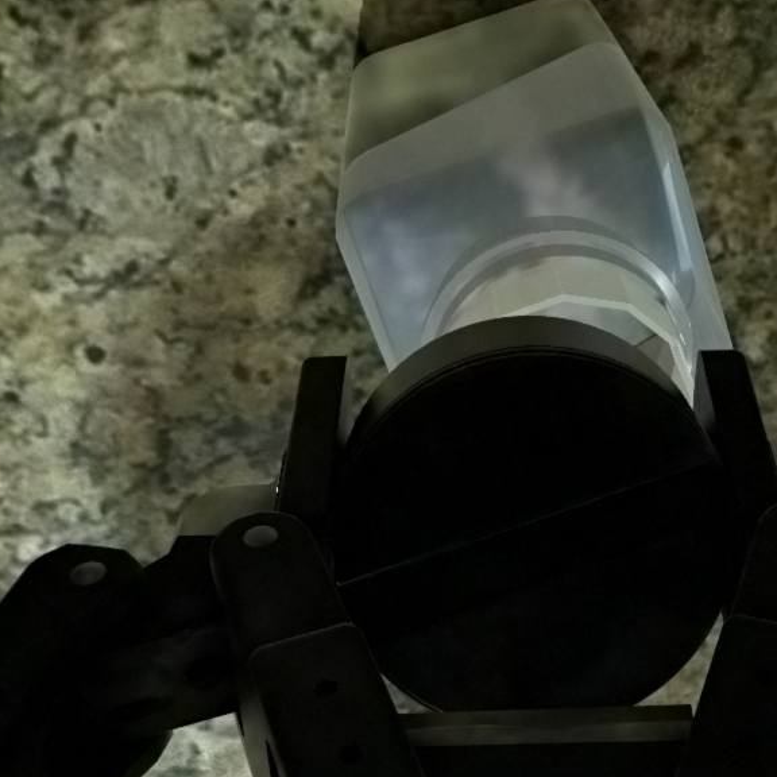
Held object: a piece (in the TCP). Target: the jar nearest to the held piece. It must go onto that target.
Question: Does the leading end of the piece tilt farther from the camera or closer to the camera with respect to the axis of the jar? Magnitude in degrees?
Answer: farther, 10.0°
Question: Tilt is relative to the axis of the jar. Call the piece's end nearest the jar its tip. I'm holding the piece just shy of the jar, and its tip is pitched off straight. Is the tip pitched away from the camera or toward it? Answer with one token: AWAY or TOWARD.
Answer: AWAY
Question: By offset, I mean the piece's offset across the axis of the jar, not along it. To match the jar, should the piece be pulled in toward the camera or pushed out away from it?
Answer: Pushed out
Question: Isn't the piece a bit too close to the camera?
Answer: Yes
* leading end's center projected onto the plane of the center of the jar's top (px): [501, 340]
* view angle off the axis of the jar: 29.3°
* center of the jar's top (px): [571, 413]
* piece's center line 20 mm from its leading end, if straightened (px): [539, 575]
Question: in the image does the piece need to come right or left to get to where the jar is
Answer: right
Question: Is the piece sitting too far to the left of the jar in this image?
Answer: Yes
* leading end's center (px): [526, 493]
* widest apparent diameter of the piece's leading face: 372 px
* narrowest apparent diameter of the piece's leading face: 346 px
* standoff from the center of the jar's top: 51.0 mm
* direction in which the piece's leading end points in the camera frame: [-0.09, -0.23, 0.97]
